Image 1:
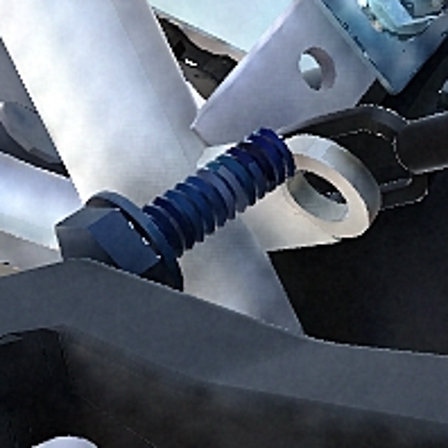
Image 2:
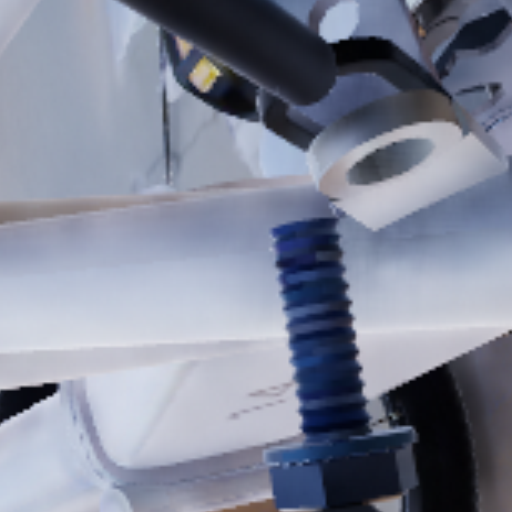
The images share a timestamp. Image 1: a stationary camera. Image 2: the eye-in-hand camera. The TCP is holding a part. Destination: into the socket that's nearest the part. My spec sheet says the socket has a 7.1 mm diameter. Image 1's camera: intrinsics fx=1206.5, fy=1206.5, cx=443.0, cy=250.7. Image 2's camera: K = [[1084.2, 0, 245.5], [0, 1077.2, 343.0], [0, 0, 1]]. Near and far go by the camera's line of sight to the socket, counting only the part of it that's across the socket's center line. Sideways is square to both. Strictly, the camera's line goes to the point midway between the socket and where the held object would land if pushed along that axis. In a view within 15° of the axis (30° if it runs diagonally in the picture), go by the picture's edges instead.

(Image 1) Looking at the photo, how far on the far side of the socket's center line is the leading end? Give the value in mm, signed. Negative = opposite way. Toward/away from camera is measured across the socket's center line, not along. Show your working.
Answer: Image 1: leading end at (274, 153), socket at (317, 196)
Image 2: leading end at (303, 226), socket at (390, 162)
Let g be the gap along the axis, d the offset away from image 1's camera, and s the offset to the right in image 1
s ≈ -5.9 mm
In image 1 it looks -0.9 mm out along the axis: 0.84 g + 0.54 d + 0.02 s = -0.9
In image 2 it looks -8.1 mm across the axis (right is positive): 0.61 d + 0.79 s = -8.1
Solving: g = 2.7 mm, d = -5.6 mm
Final answer: -5.6
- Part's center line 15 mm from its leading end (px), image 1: (155, 235)
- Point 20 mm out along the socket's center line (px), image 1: (209, 342)
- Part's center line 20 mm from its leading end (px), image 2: (344, 476)
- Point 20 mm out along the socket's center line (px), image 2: (480, 396)
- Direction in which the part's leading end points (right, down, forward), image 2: [-0.15, -0.99, 0.06]
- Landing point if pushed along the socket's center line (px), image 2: (293, 197)
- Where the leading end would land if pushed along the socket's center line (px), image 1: (288, 136)
